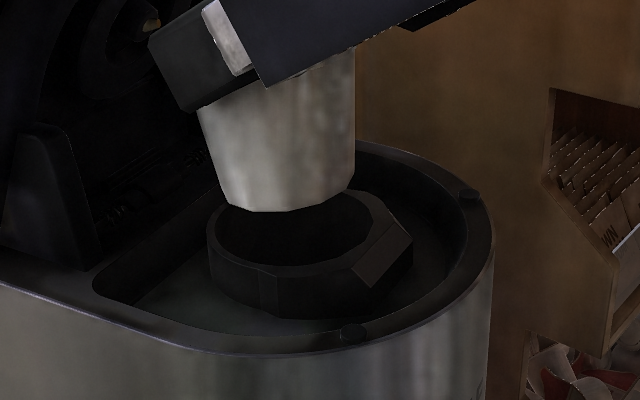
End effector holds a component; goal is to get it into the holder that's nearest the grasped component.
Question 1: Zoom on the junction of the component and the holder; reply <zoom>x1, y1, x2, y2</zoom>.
<zoom>100, 20, 390, 310</zoom>
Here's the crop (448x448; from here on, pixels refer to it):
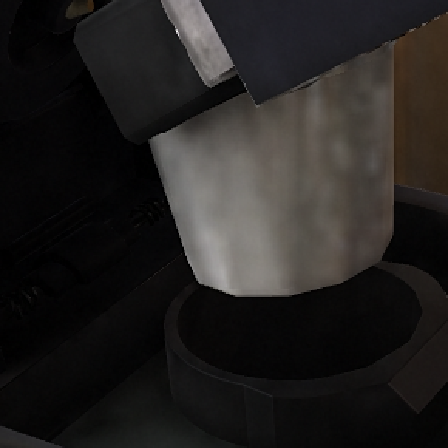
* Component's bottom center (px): (291, 253)
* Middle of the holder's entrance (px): (299, 315)
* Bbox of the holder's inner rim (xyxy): [177, 256, 419, 382]
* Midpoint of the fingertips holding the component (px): (195, 42)
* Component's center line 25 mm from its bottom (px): (270, 125)
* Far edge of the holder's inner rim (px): (296, 256)
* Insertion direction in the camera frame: [0.03, 0.87, 0.50]
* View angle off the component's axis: 65.4°
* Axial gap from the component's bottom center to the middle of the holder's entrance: 13 mm
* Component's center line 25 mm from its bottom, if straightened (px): (283, 127)
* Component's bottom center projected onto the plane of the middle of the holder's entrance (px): (294, 315)
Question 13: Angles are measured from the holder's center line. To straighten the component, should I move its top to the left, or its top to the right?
Top to the right
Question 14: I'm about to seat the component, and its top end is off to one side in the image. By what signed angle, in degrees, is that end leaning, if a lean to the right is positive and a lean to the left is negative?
-5.1°
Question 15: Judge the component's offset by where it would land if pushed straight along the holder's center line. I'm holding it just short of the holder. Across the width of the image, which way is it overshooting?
To the left.
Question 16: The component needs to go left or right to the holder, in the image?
Right
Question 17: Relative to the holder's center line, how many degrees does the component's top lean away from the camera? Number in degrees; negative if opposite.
+4.0
